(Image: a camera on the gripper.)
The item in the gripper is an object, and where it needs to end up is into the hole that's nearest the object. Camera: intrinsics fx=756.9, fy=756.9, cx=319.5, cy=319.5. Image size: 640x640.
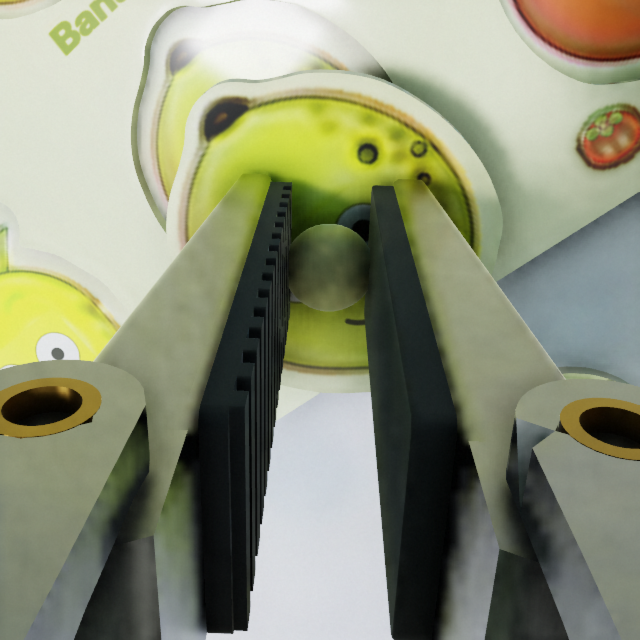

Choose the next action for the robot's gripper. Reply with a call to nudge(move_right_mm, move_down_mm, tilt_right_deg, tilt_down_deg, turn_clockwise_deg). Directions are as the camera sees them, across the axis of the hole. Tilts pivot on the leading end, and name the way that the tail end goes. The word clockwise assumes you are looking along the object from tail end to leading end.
nudge(-14.3, -9.7, -6, -5, 0)
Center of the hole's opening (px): x=267, y=152
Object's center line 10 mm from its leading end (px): x=330, y=265
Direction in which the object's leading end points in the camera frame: [0.02, -0.44, 0.90]
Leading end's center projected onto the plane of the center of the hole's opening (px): x=345, y=208
